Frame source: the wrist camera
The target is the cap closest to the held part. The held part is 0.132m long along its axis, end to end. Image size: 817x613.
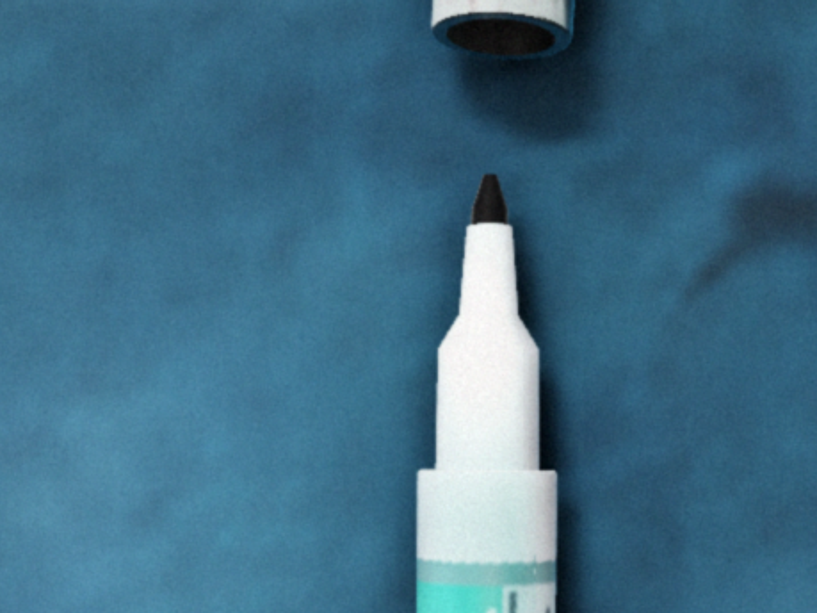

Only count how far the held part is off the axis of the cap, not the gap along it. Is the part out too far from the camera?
Yes
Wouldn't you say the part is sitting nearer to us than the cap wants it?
No
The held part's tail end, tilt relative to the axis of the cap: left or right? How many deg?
4° right
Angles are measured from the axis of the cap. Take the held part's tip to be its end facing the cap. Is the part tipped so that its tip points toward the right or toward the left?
Its tip points toward the left.
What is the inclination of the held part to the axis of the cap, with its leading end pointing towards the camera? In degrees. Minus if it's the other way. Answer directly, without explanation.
0
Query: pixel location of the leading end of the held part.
(490, 175)
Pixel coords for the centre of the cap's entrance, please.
(500, 37)
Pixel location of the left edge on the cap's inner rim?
(446, 34)
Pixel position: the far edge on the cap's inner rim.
(499, 55)
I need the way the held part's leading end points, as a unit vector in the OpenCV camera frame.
[0.01, -1.00, -0.03]
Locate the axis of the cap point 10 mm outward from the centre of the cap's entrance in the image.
(494, 126)
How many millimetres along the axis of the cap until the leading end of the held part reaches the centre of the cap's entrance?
15.0 mm
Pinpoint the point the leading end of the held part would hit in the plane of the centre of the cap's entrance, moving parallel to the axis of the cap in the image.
(499, 43)
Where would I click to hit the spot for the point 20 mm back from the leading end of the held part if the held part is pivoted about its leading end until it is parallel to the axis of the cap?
(477, 349)
